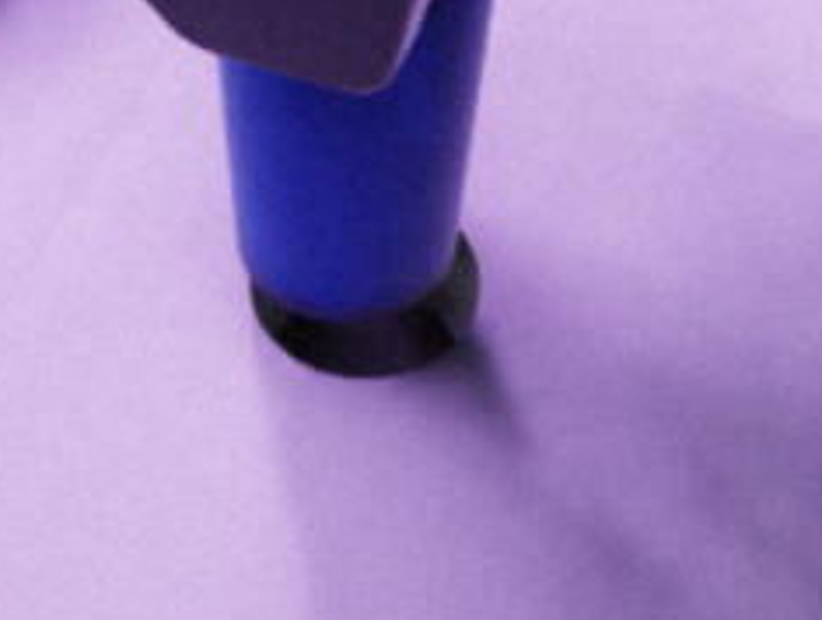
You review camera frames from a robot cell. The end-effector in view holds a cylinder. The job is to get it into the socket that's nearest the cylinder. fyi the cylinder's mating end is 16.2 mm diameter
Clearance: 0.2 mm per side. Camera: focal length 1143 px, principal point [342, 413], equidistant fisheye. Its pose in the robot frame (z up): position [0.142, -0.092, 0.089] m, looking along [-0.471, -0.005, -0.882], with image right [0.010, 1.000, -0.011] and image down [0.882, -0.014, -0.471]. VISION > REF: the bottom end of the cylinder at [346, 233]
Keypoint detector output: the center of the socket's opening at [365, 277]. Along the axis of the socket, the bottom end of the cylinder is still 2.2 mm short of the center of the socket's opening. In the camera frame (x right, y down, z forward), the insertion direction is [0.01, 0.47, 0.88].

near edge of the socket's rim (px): [366, 377]
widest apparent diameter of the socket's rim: 230 px
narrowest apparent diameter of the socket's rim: 186 px
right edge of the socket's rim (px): [480, 278]
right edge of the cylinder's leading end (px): [455, 235]
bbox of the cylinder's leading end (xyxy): [236, 150, 454, 326]
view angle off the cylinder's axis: 37°
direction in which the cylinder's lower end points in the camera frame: [-0.01, 0.47, 0.88]
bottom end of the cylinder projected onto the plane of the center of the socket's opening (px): [346, 250]

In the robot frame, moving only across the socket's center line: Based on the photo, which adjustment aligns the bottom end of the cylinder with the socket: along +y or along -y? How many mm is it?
+y, 1 mm

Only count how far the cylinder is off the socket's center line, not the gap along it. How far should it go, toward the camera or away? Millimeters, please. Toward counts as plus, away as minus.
+2 mm

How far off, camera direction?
2 mm too far from the camera.

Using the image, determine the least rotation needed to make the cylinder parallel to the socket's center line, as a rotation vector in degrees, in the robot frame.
[1, 0, 0]

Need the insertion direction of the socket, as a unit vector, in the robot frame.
[0.00, 0.00, -1.00]

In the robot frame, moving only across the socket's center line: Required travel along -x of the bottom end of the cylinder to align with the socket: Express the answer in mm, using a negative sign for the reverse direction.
-2

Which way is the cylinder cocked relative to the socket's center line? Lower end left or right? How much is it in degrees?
left, 1°

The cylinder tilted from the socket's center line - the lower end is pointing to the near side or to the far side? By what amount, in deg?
0°
